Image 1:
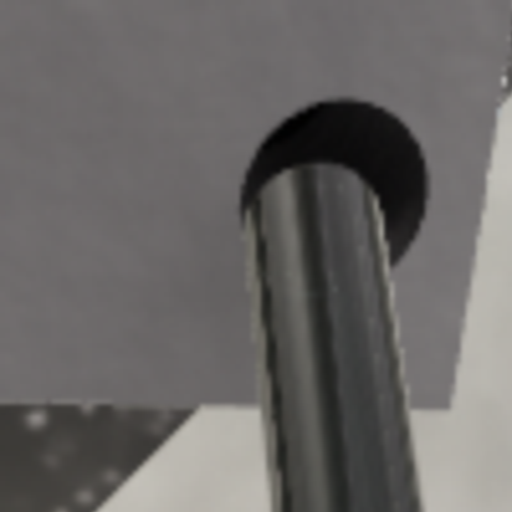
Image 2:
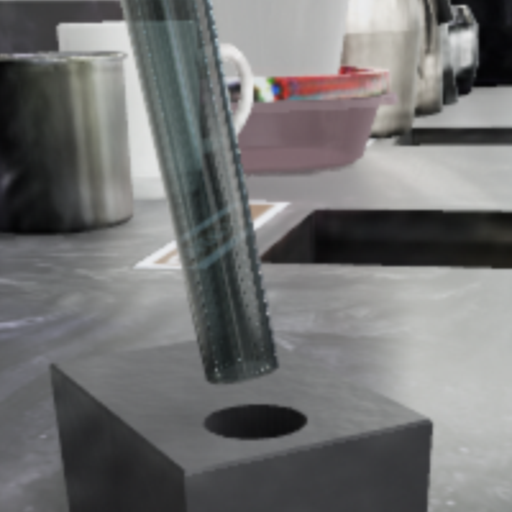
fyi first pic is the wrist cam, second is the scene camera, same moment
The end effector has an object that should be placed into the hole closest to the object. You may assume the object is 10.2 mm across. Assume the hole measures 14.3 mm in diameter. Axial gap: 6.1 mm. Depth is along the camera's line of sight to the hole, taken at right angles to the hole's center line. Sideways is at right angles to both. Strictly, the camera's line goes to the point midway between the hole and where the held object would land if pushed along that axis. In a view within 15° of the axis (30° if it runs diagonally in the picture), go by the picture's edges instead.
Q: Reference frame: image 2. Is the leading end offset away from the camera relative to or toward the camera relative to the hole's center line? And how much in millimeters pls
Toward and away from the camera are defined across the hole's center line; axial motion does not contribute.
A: 2.4 mm away

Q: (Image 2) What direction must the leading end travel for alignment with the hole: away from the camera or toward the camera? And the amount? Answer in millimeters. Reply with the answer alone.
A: 2.4 mm toward

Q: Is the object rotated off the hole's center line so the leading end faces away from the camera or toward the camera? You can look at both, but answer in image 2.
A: toward

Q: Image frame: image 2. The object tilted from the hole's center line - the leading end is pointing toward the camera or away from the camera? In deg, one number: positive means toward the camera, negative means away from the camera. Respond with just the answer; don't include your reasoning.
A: 1.9

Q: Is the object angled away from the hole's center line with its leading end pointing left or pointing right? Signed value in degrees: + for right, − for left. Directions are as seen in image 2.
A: 9.7
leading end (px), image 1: (312, 230)
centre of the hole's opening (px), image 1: (333, 199)
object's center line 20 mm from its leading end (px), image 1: (329, 365)
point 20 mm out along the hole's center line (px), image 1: (386, 294)
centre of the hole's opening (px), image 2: (255, 421)
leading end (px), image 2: (243, 371)
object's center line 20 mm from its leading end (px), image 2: (210, 215)
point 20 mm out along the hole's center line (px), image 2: (250, 268)
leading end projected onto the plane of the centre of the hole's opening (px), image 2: (244, 415)
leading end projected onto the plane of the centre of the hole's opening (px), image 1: (297, 202)
